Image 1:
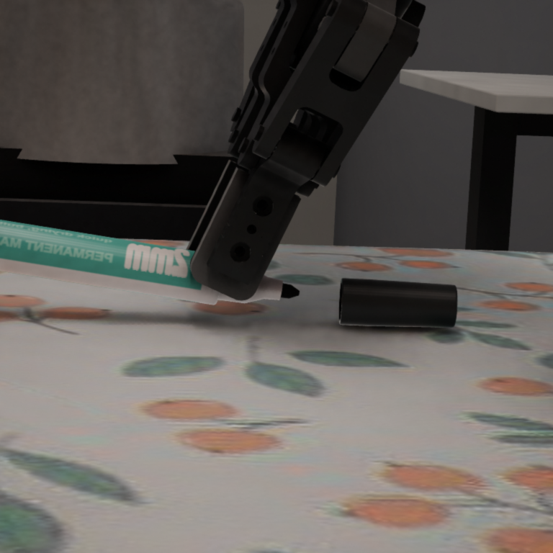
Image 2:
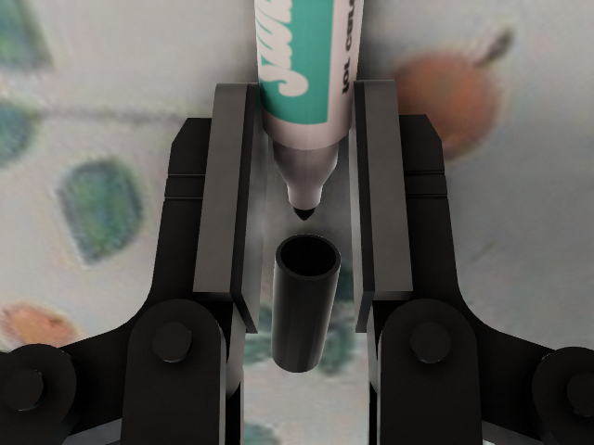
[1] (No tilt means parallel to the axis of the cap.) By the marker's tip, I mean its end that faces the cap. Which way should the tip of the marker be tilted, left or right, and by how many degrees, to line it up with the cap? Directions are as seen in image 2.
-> Left, 3 degrees
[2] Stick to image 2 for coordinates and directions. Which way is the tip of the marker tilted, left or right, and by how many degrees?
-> Right, 3 degrees
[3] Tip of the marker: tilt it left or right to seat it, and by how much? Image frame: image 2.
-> Left by 3°
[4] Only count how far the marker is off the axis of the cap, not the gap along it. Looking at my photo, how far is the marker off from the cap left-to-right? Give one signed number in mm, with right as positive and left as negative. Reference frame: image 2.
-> -1.9 mm
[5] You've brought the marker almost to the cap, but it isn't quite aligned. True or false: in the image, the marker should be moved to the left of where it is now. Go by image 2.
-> False
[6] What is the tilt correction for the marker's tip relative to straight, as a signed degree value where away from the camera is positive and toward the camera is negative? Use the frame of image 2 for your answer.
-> -8°
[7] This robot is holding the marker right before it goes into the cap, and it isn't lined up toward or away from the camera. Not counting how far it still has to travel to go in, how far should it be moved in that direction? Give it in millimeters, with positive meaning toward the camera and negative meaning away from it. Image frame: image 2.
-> -2.6 mm
